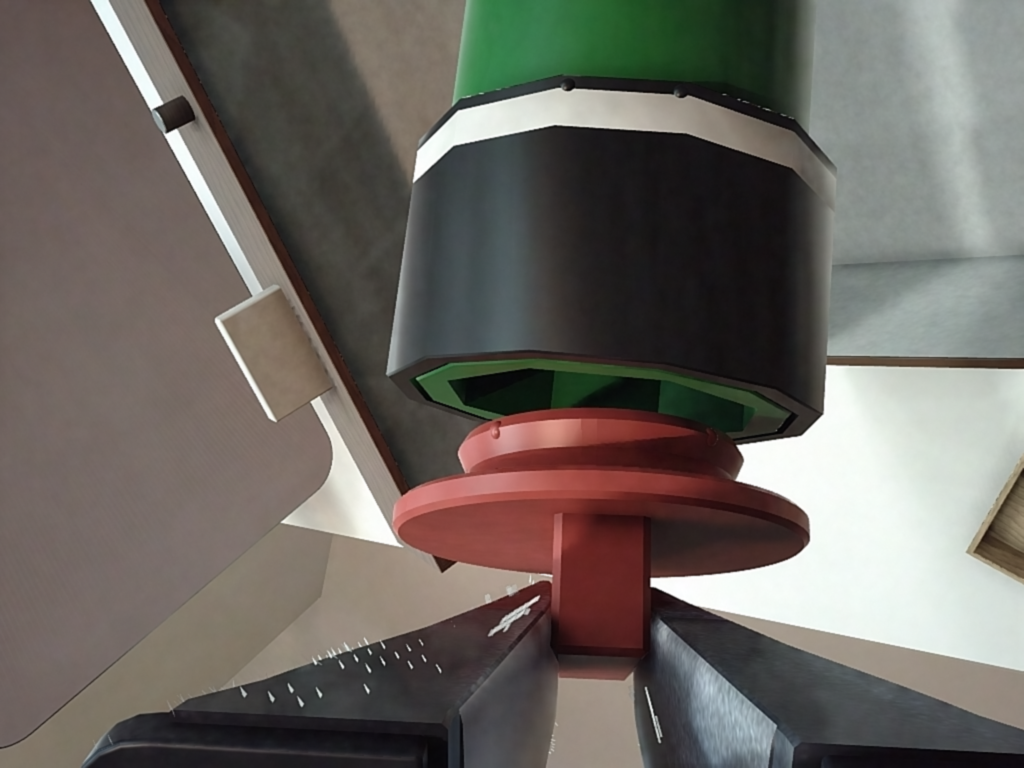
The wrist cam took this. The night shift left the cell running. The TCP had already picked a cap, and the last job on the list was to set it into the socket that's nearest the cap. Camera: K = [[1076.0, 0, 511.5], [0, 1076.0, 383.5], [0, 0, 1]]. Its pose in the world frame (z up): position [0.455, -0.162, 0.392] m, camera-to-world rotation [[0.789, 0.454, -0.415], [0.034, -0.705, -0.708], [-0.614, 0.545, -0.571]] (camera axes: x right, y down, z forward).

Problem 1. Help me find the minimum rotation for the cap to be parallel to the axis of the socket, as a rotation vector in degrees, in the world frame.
[5, -3, -6]

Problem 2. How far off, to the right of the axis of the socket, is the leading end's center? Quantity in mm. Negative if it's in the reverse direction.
+1

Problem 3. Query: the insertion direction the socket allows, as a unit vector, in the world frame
[-0.44, 0.55, -0.71]

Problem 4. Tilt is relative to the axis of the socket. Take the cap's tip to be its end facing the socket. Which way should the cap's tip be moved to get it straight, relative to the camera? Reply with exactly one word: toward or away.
toward

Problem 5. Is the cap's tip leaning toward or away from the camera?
It's leaning away from the camera.

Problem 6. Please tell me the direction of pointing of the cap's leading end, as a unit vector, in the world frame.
[-0.53, 0.43, -0.73]

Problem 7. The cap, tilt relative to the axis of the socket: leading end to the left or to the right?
Left

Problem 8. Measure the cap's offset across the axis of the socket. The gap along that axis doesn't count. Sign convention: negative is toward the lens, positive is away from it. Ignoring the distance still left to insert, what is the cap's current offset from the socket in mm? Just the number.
2

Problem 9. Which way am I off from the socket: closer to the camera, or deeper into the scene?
Deeper into the scene.
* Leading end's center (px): [599, 449]
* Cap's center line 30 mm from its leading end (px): [595, 661]
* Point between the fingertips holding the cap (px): [598, 605]
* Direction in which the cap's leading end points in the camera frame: [0.05, -0.94, 0.33]
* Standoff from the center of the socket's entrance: 6 mm
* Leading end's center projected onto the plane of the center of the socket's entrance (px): [603, 410]
